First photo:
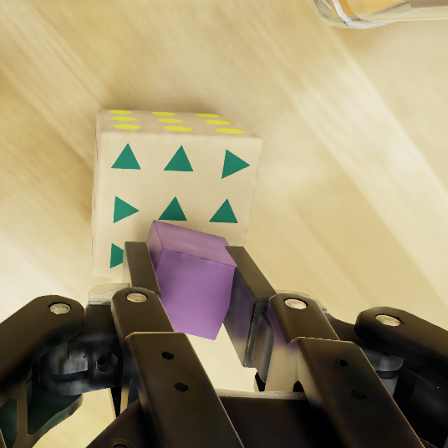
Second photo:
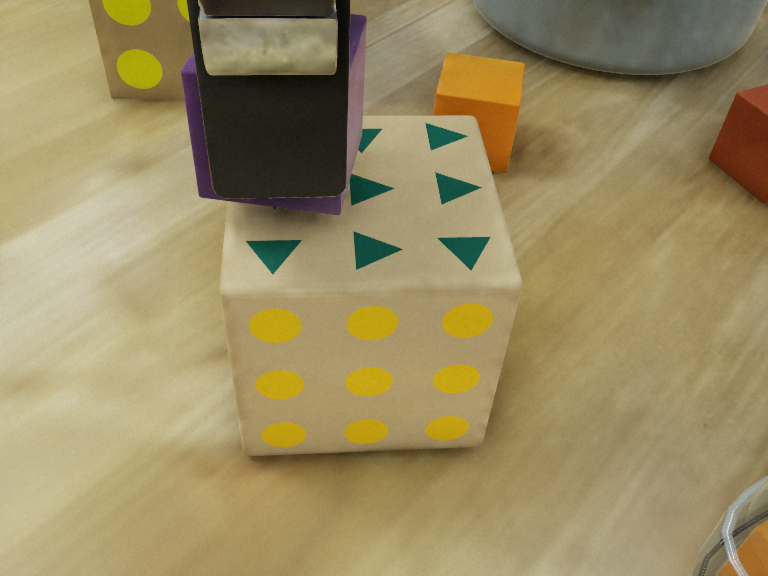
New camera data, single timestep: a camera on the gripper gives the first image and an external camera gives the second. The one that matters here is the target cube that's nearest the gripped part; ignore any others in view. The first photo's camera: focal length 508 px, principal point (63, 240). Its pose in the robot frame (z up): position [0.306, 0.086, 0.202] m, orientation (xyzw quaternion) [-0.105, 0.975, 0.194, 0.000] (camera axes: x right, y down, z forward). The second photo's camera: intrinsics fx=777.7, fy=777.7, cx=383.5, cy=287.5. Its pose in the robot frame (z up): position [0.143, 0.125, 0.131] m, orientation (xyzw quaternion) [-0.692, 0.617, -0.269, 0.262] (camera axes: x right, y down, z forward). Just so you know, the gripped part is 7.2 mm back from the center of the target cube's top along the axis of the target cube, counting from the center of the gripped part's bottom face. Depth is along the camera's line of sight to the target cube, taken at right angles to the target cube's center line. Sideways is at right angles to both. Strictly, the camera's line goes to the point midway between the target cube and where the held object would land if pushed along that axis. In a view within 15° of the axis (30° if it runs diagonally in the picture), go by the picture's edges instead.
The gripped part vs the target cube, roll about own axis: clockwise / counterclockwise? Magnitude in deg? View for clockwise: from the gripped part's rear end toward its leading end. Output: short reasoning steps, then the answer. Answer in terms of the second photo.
Across its leading end, its midline runs from (218, 157) to (352, 173)
Matched to the target cube, that would run from (215, 165) to (352, 165)
So it's rolled about 12° clockwise
Answer: clockwise, 12 degrees
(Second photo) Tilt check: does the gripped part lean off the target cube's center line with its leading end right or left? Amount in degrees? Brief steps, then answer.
Leading end at (284, 165)
10 mm back along its center line: (282, 119)
If it were straight, that would be at (282, 120)
The difference has a component of 0.3 px right
At about 5.64 px/mm, that's 0.3 / 5.64 = 0.1 mm
Its rear end leans asin(0.1 / 10) = 1° that way, so its leading end points left
Answer: left, 1 degree
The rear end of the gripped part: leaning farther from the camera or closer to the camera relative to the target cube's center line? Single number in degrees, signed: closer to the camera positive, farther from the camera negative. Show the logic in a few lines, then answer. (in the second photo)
Leading end at (284, 165)
10 mm back along its center line: (282, 119)
If it were straight, that would be at (282, 120)
The difference has a component of 0.3 px farther from the camera
At about 3.2 px/mm, that's 0.3 / 3.2 = 0.1 mm
Its rear end leans asin(0.1 / 10) = 1° that way, so its leading end points closer to the camera
Answer: -1
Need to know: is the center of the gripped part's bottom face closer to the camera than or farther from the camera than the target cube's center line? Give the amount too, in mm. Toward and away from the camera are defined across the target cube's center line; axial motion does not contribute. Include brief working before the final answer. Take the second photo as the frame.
The second photo: leading end at (284, 165), target cube at (365, 188)
The first photo: leading end at (176, 261), target cube at (173, 212)
Let g be the gap along the axis, d the offset away from the second photo's camera, and s the offset to the right in the second photo
s ≈ -15.4 mm
In the second photo it looks 3.7 mm out along the axis: 0.78 g + 0.62 d + 0.04 s = 3.7
In the first photo it looks -6.3 mm across the axis (right is positive): -0.85 d + 0.53 s = -6.3
Solving: g = 7.3 mm, d = -2.2 mm
Answer: closer, 2.2 mm
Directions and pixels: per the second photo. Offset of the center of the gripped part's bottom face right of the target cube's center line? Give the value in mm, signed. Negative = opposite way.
-15.4
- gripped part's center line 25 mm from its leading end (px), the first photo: (189, 295)
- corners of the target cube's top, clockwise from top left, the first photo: (100, 131), (265, 138), (238, 284), (92, 278)
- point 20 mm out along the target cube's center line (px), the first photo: (183, 233)
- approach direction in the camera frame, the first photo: [0.04, -0.38, 0.93]
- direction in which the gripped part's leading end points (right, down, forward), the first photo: [0.05, -0.37, 0.93]
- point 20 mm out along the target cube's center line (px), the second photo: (368, 101)
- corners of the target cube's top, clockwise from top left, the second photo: (235, 112), (476, 112), (525, 282), (218, 289)
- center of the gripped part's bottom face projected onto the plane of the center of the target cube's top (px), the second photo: (286, 195)
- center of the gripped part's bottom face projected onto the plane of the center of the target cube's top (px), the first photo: (173, 253)
